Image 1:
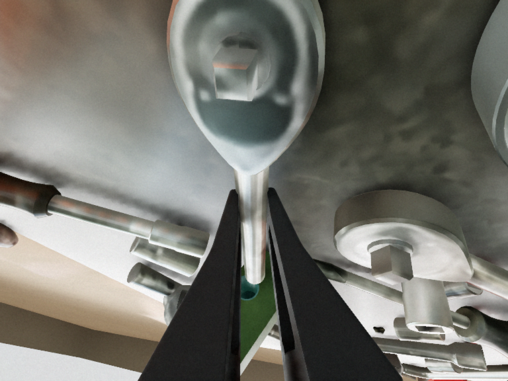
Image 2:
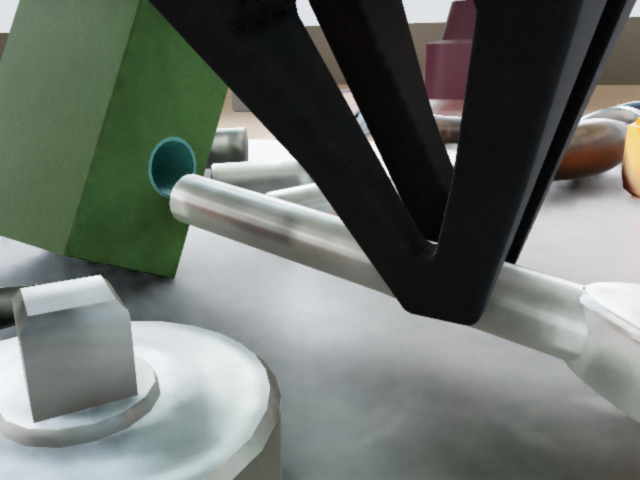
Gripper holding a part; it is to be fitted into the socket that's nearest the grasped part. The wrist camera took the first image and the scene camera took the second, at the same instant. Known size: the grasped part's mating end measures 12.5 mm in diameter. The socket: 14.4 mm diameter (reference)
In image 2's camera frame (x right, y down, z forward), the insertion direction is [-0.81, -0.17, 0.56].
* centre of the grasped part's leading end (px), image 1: [255, 275]
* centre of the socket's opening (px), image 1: [246, 287]
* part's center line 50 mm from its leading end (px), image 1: [253, 231]
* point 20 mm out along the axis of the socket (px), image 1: [245, 277]
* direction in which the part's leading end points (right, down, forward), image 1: [0.02, 0.67, 0.74]
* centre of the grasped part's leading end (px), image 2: [184, 196]
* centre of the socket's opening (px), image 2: [173, 167]
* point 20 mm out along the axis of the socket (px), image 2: [228, 175]
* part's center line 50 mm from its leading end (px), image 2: [350, 250]
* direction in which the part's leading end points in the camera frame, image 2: [-0.82, -0.26, 0.51]
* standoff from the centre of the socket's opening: 9 mm
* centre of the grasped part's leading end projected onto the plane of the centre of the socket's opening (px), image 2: [162, 192]
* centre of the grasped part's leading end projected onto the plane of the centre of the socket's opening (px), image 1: [255, 279]

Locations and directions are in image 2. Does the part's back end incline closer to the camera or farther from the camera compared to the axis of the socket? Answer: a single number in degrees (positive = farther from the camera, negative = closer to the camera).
3

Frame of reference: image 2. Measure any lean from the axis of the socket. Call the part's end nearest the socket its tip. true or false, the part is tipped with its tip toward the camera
true

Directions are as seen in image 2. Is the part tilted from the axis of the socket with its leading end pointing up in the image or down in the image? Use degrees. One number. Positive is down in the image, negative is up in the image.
-6

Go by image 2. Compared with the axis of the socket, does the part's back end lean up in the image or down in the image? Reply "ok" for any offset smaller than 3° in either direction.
down

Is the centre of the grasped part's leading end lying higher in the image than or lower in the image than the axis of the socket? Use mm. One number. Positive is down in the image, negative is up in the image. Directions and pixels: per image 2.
7

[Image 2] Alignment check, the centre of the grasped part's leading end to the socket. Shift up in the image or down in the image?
up

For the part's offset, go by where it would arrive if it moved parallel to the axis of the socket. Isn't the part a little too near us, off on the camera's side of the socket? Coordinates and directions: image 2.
Yes

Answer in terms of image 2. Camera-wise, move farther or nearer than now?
Farther

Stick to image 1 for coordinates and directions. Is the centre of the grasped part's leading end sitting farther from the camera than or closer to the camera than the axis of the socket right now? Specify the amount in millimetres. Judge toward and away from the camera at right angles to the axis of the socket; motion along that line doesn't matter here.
farther, 4 mm

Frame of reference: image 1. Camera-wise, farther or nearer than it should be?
Farther
